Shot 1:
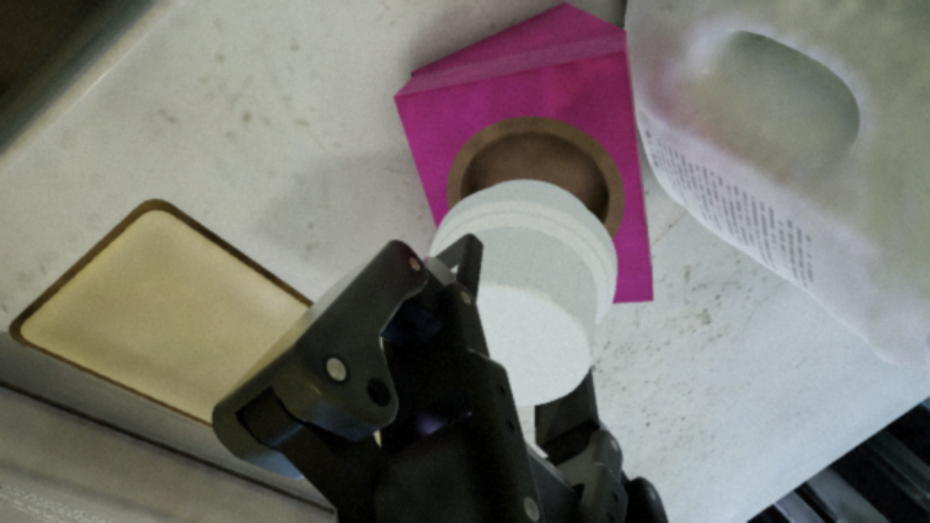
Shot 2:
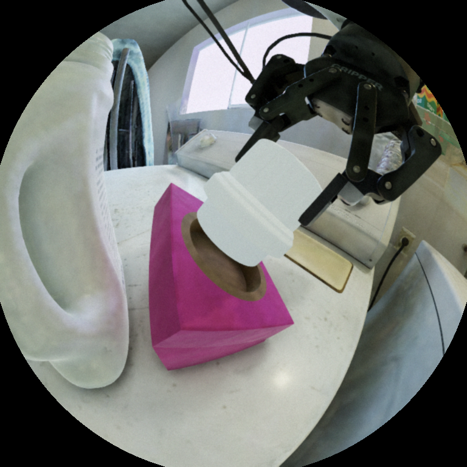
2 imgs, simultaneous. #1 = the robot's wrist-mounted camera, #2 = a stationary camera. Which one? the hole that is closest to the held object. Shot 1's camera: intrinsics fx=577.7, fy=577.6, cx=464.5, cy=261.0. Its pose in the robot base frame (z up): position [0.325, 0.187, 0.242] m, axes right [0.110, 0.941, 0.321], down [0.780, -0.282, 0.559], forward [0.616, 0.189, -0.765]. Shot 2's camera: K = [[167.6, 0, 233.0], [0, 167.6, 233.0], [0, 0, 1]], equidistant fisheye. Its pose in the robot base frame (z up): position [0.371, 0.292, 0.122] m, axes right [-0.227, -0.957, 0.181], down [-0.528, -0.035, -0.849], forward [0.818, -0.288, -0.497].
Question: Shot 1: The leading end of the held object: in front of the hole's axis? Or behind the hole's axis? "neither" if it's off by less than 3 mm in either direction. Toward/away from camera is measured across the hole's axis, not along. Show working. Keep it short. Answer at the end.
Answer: Shot 1: leading end at [528, 239], hole at [532, 201]
Shot 2: leading end at [229, 235], hole at [228, 251]
Let g be the gap along the axis, d the offset away from shot 1's camera, and s the offset to the right in shot 1
s ≈ 2.5 mm
In shot 1 it looks 15.7 mm out along the axis: 0.5 g + 0.87 d - 0.01 s = 15.7
In shot 2 it looks 8.2 mm out along the axis: 0.91 g + 0.39 d - 0.15 s = 8.2
Solving: g = 2.2 mm, d = 16.8 mm
Answer: behind
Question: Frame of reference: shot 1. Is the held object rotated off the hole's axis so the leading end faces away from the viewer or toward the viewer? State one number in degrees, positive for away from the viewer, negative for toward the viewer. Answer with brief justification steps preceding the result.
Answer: Leading end at [528, 239]
50 mm back along its center line: [509, 321]
If it were straight, that would be at [507, 316]
The difference has a component of 4.2 px away from the viewer
At about 2.12 px/mm, that's 4.2 / 2.12 = 2.0 mm
Its rear end leans asin(2.0 / 50) = 2° that way, so its leading end points toward the viewer
Answer: -2
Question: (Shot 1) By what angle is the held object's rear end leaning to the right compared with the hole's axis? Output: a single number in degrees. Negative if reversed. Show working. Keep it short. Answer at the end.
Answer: Leading end at [528, 239]
50 mm back along its center line: [509, 321]
If it were straight, that would be at [507, 316]
The difference has a component of 3.7 px to the right
At about 2.85 px/mm, that's 3.7 / 2.85 = 1.3 mm
Its rear end leans asin(1.3 / 50) = 1° that way, so its leading end points to the left
Answer: +1
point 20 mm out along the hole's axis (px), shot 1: [525, 227]
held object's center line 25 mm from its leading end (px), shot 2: [252, 210]
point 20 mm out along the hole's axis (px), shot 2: [250, 231]
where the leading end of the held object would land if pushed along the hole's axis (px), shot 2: [227, 237]
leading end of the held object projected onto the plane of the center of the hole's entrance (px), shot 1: [529, 236]
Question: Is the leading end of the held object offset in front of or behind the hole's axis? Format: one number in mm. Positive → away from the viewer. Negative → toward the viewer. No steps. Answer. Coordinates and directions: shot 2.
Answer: +15.1
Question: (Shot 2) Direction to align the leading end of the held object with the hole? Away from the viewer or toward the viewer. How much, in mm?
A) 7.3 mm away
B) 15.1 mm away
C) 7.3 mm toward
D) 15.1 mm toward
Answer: D
